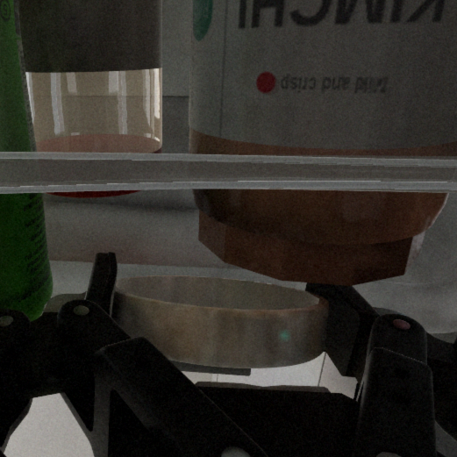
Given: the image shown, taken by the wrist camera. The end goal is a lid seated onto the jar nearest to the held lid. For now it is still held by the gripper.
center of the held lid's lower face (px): (213, 289)
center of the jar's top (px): (300, 236)
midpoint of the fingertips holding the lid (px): (207, 273)
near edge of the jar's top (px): (306, 284)
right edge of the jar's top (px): (415, 245)
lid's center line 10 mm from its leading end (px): (212, 317)
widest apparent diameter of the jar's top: 221 px
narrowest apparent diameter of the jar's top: 77 px
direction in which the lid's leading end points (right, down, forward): [0.05, -1.00, -0.04]
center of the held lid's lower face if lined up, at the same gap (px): (293, 289)
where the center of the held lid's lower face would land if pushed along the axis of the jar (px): (216, 236)
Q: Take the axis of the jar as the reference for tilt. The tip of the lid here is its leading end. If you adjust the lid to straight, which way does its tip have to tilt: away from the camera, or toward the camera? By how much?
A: Toward the camera, 21.0 degrees
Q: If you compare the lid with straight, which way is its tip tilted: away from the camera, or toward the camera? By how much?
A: Away from the camera, 21.0 degrees
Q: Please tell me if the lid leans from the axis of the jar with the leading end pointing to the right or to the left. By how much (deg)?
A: 1.4° left
